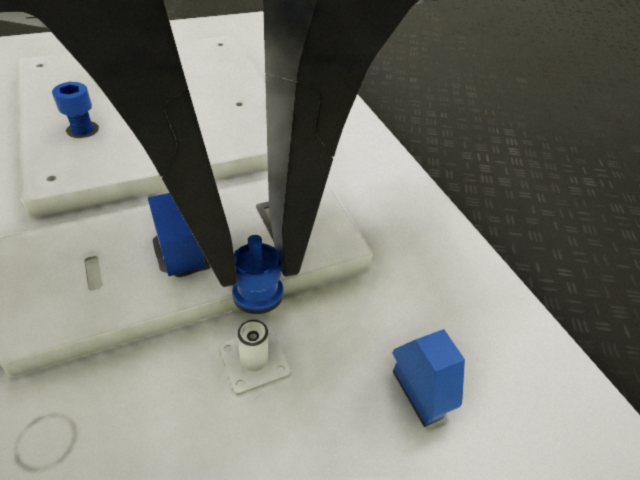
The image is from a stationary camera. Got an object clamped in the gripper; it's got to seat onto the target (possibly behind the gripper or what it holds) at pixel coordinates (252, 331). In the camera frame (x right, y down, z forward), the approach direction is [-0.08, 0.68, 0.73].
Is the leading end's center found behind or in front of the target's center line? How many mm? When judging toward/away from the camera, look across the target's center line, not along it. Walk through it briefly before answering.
Leading end at [258, 295], target at [252, 331]
Gap along the axis ≈ 1.6 mm
Pushed straight on, it lands at [258, 298]
Its miss has a component of 32.3 px away from the viewer
Scale that way ≈ 2.94 px/mm
Offset = 32.3 / 2.94 = 11.0 mm
Answer: 11.0 mm behind
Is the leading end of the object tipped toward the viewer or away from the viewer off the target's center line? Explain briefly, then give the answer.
If it were straight, the object would be seen about 36° from end-on
It's seen about 42° from end-on
Its upper end leans 42 - 36 = 6° away from the viewer, so its leading end points toward the viewer
Answer: toward
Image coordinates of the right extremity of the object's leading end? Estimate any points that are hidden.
[283, 293]
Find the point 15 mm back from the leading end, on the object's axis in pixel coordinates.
[255, 258]
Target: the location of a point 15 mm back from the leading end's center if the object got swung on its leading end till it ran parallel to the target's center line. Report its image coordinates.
[257, 262]
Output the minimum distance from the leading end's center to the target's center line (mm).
11.2
